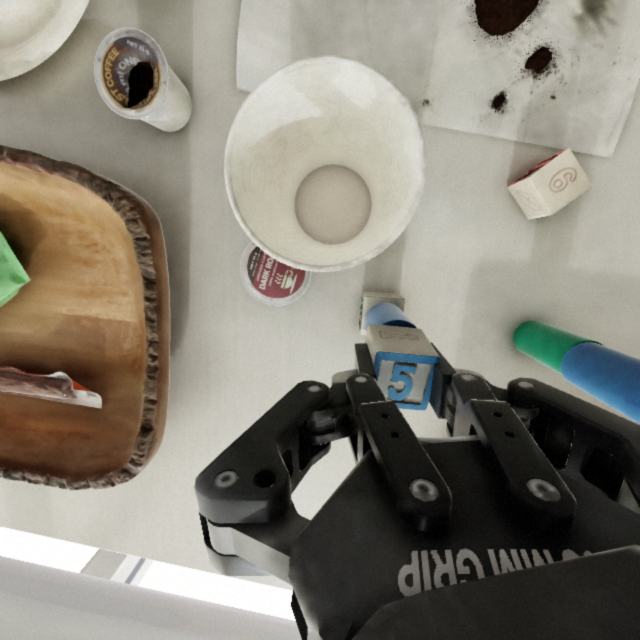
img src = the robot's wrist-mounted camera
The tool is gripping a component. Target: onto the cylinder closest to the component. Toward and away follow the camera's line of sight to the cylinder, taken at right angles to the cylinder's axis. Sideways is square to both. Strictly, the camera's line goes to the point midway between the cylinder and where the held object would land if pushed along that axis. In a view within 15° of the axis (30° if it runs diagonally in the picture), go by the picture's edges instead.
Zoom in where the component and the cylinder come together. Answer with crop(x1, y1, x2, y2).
crop(320, 290, 450, 420)
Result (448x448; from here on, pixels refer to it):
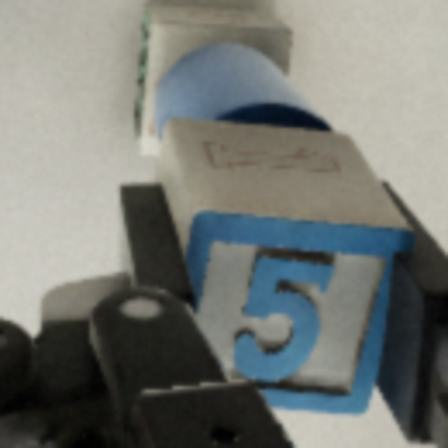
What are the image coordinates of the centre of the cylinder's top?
(265, 191)
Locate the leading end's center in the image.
(242, 210)
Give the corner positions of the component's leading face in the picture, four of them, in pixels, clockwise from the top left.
(165, 115), (354, 133), (314, 298), (137, 282)
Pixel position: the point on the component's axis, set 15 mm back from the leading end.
(261, 259)
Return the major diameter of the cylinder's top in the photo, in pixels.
183
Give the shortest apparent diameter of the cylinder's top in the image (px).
170
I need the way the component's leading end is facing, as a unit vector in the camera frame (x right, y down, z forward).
[0.02, -0.38, 0.92]
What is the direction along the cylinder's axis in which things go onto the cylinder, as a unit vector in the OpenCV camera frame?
[0.08, -0.21, 0.97]
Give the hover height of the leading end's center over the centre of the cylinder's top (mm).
5.2
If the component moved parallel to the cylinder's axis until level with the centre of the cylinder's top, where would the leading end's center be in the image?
(238, 200)
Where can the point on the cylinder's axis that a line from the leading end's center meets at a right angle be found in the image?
(270, 200)
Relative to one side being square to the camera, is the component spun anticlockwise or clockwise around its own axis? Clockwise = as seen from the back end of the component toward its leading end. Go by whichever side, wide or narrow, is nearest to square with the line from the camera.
clockwise
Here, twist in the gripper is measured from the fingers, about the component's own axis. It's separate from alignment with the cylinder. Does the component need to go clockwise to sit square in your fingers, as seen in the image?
No
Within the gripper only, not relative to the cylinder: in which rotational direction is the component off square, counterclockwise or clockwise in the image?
Clockwise
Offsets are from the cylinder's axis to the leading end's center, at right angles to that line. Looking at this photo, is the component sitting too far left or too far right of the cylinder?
It's sitting too far left.
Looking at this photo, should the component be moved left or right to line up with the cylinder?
It should be moved right.
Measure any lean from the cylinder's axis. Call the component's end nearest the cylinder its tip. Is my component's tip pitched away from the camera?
No.
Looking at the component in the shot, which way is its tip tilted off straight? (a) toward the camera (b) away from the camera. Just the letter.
a
